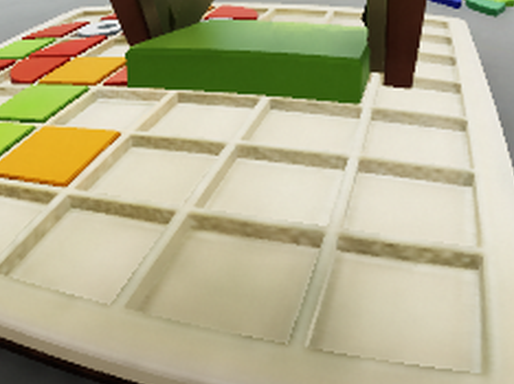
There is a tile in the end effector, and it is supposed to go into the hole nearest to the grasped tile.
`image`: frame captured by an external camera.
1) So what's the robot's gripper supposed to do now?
Swing the tile's rear end 3° left and 7° closer to the camera, pivoting on its bottom. Shift the tile 7.0 mm left and 0.8 mm farther from the camera. Then push it straight in.
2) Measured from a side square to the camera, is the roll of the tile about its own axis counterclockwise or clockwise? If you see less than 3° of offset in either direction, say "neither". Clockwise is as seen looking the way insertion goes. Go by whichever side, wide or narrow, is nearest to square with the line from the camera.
clockwise
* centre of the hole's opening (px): [230, 269]
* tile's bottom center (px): [266, 68]
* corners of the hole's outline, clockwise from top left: [188, 211], [325, 233], [287, 347], [122, 307]
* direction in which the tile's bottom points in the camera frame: [0.01, 0.89, 0.46]
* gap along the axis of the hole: 34.6 mm
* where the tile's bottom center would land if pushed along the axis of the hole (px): [272, 270]
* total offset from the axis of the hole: 7.1 mm
